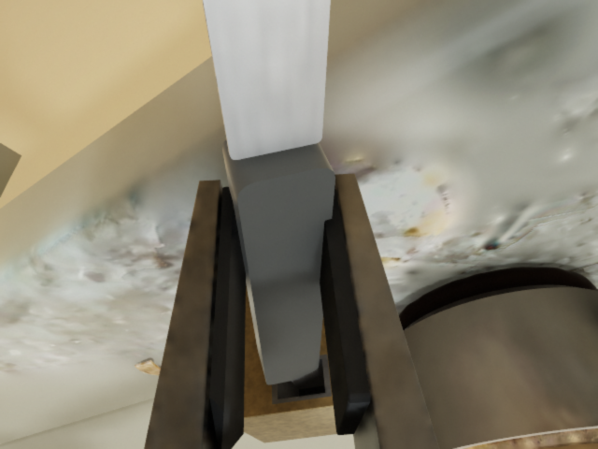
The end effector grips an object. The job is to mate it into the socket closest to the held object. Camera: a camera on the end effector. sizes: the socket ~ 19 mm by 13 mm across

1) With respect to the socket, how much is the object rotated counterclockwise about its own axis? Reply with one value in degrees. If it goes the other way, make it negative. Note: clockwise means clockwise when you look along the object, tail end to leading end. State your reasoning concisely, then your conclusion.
Across its leading end, its midline runs from (274, 367) to (301, 359)
Matched to the socket, that would run from (273, 364) to (302, 362)
So it's rolled about 14° counterclockwise
Answer: +14
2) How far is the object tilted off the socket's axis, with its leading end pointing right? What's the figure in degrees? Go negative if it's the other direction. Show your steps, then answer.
Leading end at (287, 363)
50 mm back along its center line: (284, 294)
If it were straight, that would be at (233, 300)
The difference has a component of 48.5 px right
At about 3.78 px/mm, that's 48.5 / 3.78 = 12.8 mm
Its tail end leans asin(12.8 / 50) = 15° that way, so its leading end points left
Answer: -15
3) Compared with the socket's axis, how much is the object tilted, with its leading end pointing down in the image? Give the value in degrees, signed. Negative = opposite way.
+1
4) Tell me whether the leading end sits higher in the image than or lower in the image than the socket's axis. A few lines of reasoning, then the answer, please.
Leading end at (287, 363), socket at (300, 378)
Gap along the axis ≈ 23.3 mm
Pushed straight in, it lands at (304, 382)
Its miss has a component of 3.9 px down in the image
Scale that way ≈ 2.62 px/mm
Offset = 3.9 / 2.62 = 1.5 mm
Answer: lower
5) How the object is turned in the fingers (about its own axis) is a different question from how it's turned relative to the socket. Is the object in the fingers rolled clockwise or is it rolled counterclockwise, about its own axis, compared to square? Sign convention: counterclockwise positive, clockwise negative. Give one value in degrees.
+14
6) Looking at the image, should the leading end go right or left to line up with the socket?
left
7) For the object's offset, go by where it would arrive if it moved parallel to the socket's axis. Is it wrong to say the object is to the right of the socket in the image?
No
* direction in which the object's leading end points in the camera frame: [0.00, 0.62, 0.79]
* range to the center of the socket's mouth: 17.3 cm
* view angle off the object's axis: 19°
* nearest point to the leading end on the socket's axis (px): (283, 359)
